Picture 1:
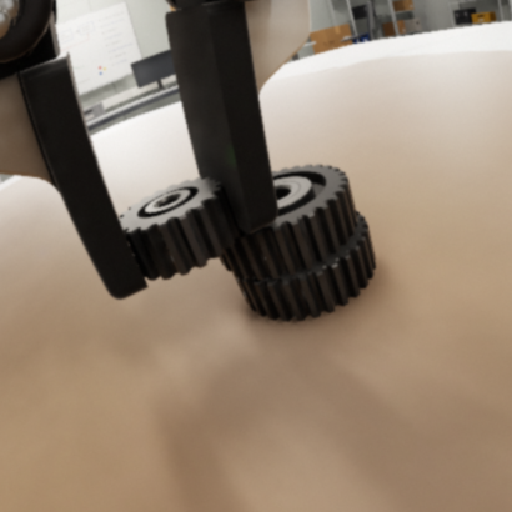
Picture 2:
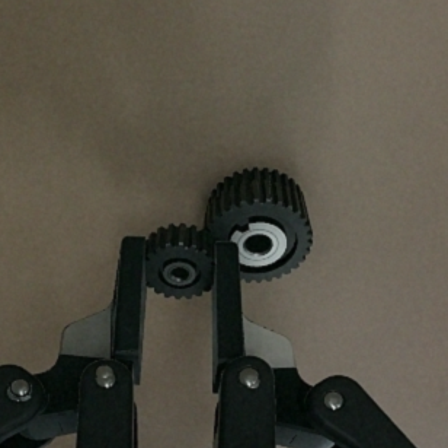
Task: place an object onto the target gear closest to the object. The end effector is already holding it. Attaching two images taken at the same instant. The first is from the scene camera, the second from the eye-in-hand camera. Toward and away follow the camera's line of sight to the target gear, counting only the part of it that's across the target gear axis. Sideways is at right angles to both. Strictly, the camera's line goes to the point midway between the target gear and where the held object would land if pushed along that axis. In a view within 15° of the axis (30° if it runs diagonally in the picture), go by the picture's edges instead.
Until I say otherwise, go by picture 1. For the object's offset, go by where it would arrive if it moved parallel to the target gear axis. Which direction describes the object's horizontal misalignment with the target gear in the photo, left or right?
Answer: Left
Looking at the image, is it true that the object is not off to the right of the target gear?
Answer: Yes
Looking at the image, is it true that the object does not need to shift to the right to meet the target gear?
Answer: No
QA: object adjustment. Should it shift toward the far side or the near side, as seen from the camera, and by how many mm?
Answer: Far side, 9.4 mm
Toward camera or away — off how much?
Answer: 9.4 mm toward the camera.
